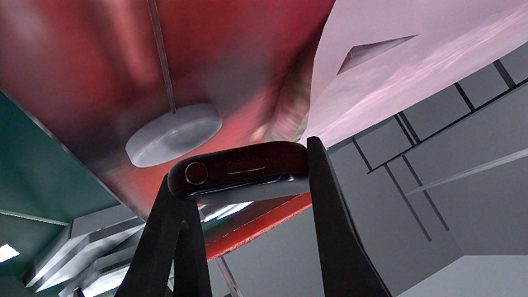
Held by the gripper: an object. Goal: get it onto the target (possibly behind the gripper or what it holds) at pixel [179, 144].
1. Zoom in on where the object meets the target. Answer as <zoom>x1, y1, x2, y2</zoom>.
<zoom>90, 0, 360, 270</zoom>
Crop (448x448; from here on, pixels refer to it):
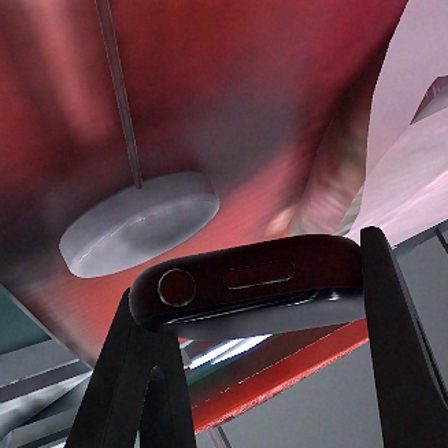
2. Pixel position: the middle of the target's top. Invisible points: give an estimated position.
(149, 240)
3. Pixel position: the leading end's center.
(261, 262)
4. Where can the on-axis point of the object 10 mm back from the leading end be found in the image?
(267, 314)
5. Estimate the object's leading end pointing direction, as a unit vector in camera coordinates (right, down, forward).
[-0.12, -0.97, 0.23]
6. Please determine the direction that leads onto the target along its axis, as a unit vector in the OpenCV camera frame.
[-0.47, -0.87, 0.17]
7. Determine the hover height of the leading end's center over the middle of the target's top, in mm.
12.3
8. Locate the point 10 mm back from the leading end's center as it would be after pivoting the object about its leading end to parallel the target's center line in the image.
(286, 308)
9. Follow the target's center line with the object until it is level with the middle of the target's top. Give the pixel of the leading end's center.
(231, 206)
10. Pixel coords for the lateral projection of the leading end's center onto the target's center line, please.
(179, 299)
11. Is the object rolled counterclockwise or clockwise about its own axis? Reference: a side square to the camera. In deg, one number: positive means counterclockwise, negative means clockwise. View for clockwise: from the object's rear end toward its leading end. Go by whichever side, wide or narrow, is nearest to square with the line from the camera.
17
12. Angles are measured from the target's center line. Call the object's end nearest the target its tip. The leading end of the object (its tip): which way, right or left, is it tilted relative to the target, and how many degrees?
Right, 21°
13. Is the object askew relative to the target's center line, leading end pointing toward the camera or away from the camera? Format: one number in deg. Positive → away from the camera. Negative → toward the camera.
3
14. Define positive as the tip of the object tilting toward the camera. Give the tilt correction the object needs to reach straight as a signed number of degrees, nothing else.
3
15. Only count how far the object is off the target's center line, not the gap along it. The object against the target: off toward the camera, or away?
away
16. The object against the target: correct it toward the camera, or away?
toward the camera
